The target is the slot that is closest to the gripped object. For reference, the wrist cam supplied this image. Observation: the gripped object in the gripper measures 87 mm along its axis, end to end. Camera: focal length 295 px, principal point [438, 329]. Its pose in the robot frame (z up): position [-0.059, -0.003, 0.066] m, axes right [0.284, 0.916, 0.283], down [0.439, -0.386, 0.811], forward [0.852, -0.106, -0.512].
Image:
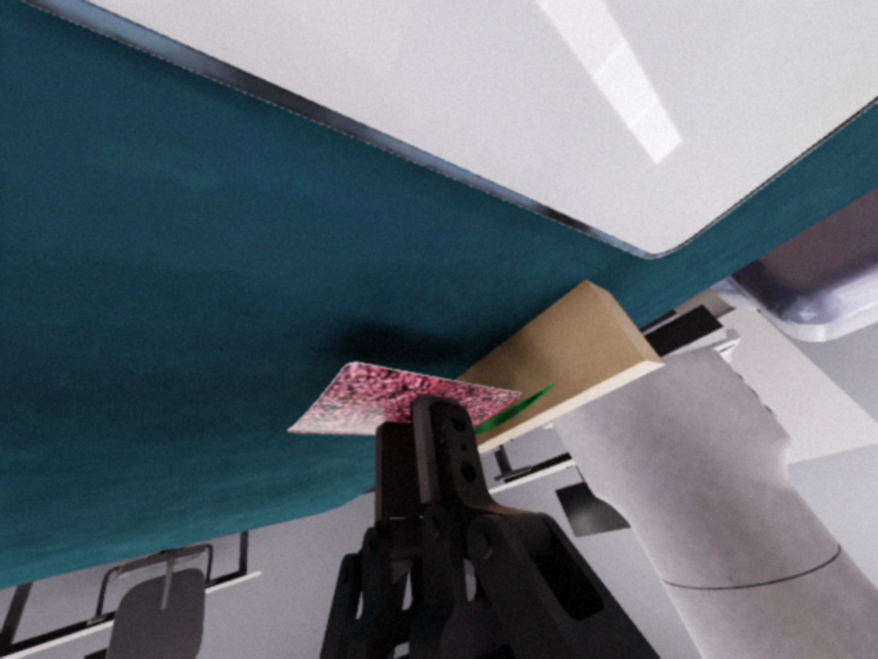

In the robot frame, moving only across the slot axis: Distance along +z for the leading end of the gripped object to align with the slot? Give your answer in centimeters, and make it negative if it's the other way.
0.23
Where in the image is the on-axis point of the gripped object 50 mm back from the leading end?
[403, 412]
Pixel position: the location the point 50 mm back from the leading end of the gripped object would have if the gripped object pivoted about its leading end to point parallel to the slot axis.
[402, 426]
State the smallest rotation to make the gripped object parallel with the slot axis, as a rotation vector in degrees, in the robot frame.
[-3, 5, 2]
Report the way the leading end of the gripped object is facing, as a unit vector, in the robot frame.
[0.83, 0.54, 0.10]
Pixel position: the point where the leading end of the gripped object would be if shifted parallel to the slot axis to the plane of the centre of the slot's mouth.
[492, 418]
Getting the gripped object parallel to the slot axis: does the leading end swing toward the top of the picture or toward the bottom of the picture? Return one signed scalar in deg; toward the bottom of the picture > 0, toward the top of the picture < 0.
-6
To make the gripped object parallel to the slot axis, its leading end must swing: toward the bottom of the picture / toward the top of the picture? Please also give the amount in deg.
Up, 6°
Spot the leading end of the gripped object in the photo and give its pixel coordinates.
[483, 419]
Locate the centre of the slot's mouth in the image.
[500, 419]
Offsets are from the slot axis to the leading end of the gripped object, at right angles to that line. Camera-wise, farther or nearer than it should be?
Farther
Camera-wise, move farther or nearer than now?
Nearer
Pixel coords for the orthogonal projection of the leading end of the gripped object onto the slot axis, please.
[490, 420]
